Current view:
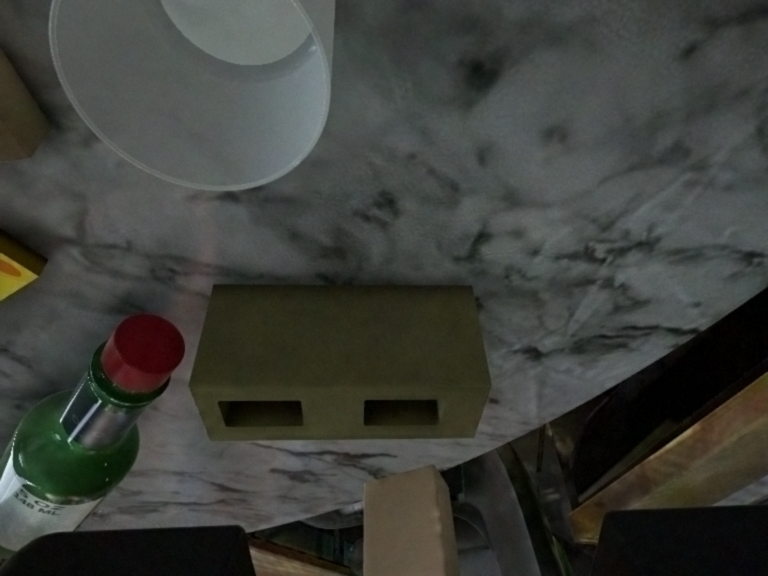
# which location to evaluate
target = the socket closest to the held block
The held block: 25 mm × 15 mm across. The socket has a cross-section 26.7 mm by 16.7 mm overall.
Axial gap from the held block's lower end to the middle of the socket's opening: 18.3 mm
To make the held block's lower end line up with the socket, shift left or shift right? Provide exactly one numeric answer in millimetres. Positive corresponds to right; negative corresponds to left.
+0.5
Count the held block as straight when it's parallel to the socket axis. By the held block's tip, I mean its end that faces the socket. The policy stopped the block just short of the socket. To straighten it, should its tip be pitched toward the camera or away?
Its tip should be pitched toward the camera.
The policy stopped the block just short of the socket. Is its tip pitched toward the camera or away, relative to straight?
Its tip is pitched away from the camera.
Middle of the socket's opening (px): (403, 412)
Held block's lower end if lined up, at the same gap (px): (406, 464)
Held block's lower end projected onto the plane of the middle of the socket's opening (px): (403, 434)
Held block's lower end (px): (406, 484)
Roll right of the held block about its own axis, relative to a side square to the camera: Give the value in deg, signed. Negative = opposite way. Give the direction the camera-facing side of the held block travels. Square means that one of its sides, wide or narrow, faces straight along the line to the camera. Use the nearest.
-19.6
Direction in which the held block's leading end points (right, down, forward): [-0.02, -0.61, 0.80]
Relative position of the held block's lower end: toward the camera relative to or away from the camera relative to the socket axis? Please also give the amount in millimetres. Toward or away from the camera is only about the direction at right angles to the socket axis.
Away, 14.8 mm
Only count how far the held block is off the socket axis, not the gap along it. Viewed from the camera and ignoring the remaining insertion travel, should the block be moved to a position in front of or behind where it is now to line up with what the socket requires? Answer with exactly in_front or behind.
in_front
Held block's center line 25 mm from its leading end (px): (411, 559)
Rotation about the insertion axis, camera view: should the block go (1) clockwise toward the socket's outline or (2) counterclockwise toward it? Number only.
1
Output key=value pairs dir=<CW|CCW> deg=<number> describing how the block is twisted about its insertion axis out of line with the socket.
dir=CCW deg=25.3
